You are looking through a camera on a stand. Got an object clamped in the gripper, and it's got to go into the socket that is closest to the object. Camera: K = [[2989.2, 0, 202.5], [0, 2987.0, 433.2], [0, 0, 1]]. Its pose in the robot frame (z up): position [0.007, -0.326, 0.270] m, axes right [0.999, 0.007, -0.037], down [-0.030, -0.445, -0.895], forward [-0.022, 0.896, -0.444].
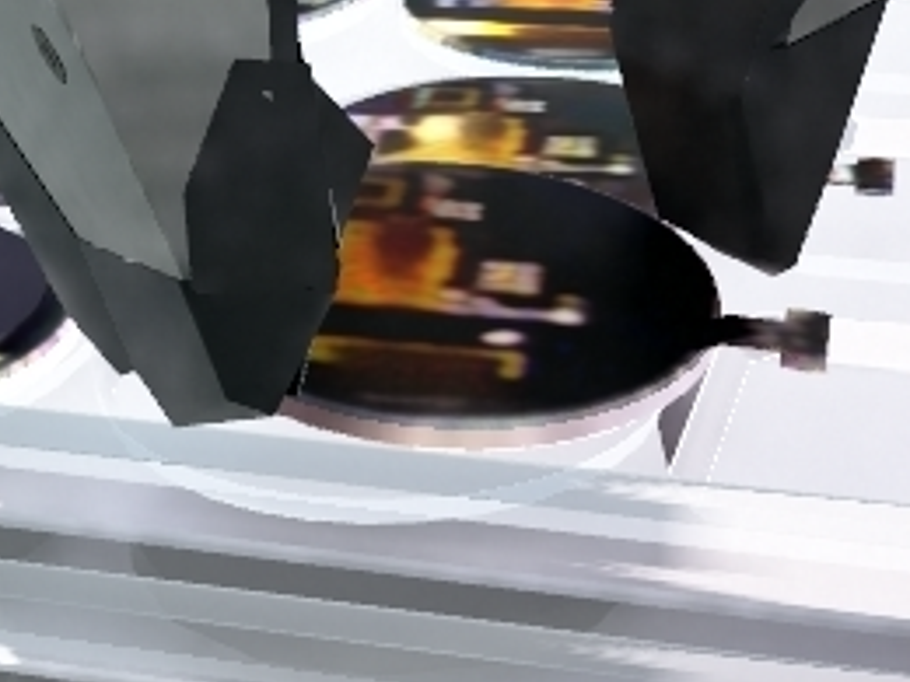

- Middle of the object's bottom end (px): (443, 312)
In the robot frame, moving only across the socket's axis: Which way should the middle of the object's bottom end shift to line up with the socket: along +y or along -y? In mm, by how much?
+y, 4.4 mm
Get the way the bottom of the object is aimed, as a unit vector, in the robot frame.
[-0.05, 0.09, -0.99]
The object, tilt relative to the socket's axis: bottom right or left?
Left
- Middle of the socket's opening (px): (381, 364)
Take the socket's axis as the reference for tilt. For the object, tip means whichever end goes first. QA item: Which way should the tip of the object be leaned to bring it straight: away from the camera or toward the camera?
The tip should be leaned 5° toward the camera.
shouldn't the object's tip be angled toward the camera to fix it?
yes
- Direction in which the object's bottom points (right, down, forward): [-0.01, 0.85, 0.52]
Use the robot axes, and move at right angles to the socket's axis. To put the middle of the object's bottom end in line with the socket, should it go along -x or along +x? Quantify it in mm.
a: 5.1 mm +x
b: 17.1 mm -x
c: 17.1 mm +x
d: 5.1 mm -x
d
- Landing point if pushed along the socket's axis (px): (444, 384)
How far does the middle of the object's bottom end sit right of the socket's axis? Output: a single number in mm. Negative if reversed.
5.3
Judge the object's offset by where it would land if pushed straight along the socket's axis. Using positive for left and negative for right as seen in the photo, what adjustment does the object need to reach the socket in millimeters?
+5.3 mm
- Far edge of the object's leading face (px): (442, 190)
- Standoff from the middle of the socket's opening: 6.7 mm
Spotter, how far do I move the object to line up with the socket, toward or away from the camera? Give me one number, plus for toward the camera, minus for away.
-4.1 mm
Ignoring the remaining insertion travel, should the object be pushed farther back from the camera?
Yes.
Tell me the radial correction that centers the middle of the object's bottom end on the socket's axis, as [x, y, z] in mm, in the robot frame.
[-5.1, 4.4, 0.0]
